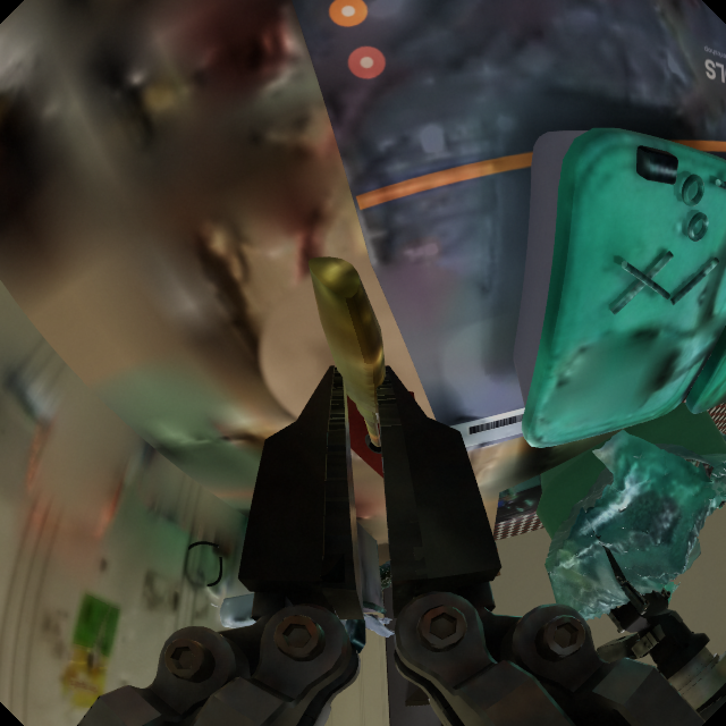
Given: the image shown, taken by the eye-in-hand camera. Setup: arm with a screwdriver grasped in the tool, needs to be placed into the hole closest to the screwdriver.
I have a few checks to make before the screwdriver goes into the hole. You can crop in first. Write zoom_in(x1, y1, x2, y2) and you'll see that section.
zoom_in(310, 380, 430, 500)
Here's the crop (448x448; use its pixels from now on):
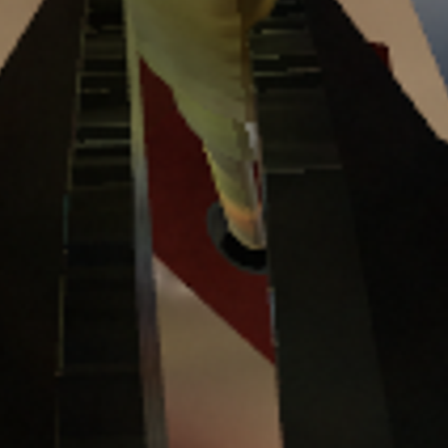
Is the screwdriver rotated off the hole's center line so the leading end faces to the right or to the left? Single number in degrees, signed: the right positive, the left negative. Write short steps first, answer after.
Leading end at [247, 229]
50 mm back along its center line: [224, 119]
If it were straight, that would be at [237, 172]
The difference has a component of 12.1 px to the left
At about 11.02 px/mm, that's 12.1 / 11.02 = 1.1 mm
Its rear end leans asin(1.1 / 50) = 1° that way, so its leading end points to the right
So: 1
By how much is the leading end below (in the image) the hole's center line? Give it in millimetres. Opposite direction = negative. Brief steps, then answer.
Leading end at [247, 229], hole at [245, 234]
Gap along the axis ≈ 2.1 mm
Pushed straight in, it lands at [247, 231]
Its miss has a component of 3.1 px toward the top of the picture
Scale that way ≈ 7.58 px/mm
Offset = 3.1 / 7.58 = 0.4 mm
So: -0.4
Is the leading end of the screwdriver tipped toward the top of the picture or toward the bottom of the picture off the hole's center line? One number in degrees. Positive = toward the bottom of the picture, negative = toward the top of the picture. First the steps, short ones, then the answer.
Leading end at [247, 229]
50 mm back along its center line: [224, 119]
If it were straight, that would be at [237, 172]
The difference has a component of 53.3 px toward the top of the picture
At about 10.81 px/mm, that's 53.3 / 10.81 = 4.9 mm
Its rear end leans asin(4.9 / 50) = 6° that way, so its leading end points toward the bottom of the picture
So: 6
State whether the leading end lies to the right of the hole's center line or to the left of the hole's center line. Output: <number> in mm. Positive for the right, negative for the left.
0.3
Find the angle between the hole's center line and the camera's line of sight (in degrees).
6 degrees
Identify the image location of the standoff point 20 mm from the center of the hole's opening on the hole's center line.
[241, 217]
